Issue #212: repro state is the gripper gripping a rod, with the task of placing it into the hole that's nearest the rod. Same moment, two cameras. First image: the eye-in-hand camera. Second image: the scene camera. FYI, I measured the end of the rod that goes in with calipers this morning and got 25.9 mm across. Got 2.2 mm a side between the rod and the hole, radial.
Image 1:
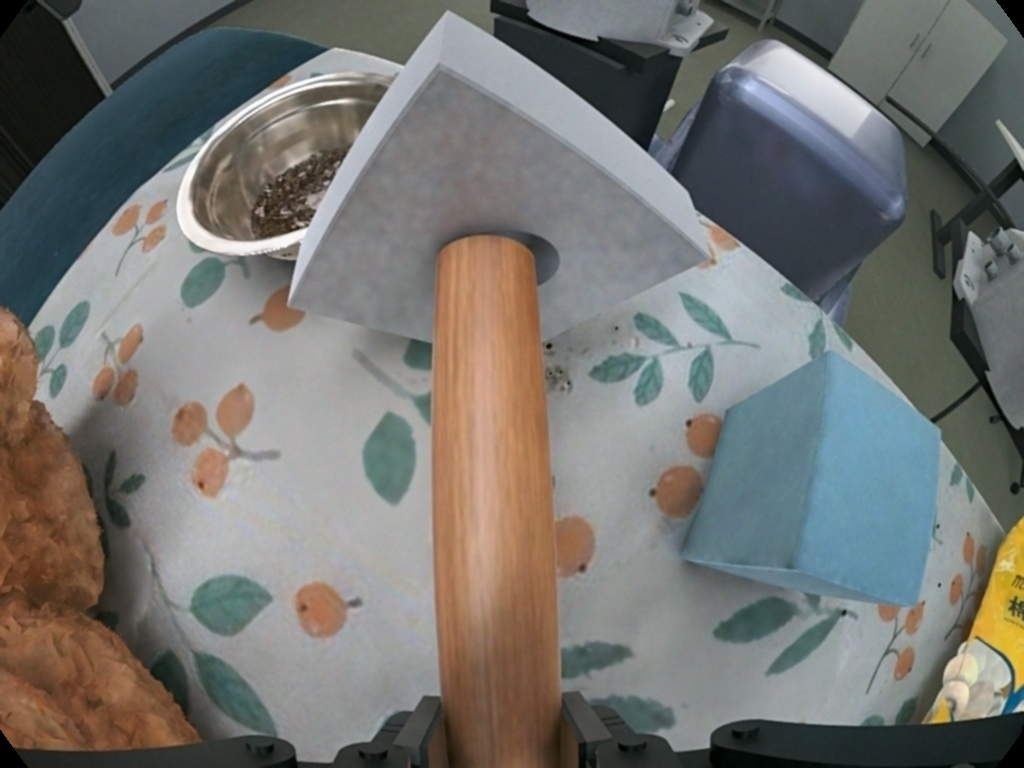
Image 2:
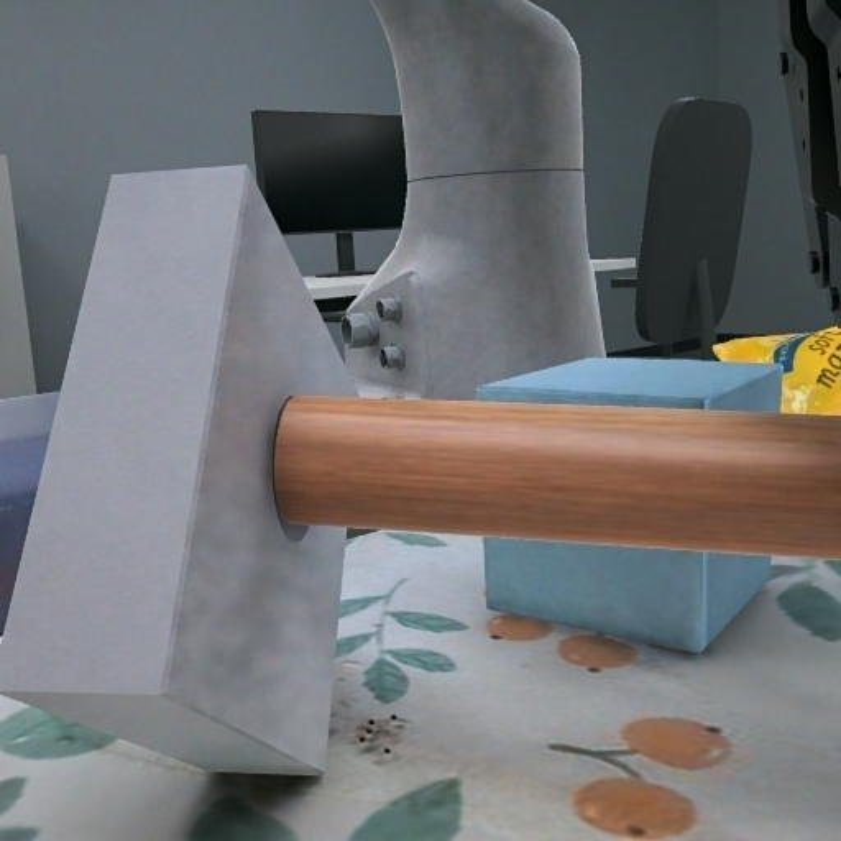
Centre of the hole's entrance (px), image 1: (503, 265)
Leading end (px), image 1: (485, 262)
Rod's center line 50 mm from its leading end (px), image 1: (489, 457)
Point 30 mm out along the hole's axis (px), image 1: (508, 369)
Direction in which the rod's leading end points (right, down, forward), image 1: [-0.04, -0.97, 0.26]
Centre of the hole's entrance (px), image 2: (296, 468)
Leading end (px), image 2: (292, 459)
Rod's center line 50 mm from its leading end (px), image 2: (545, 473)
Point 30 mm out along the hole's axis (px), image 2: (441, 466)
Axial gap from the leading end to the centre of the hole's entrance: 1.1 mm
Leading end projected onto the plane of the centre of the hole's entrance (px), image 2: (287, 459)
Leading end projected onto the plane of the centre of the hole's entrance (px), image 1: (485, 258)

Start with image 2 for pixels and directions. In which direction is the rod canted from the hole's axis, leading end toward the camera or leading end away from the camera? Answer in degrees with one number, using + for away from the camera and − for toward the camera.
0

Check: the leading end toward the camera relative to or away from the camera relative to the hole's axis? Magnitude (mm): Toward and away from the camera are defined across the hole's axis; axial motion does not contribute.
Toward, 5.4 mm

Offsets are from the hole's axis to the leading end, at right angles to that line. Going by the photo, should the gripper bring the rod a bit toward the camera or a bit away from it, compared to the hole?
A bit away from the camera, 5.4 mm.

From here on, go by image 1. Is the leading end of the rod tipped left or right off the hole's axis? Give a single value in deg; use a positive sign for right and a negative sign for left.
1
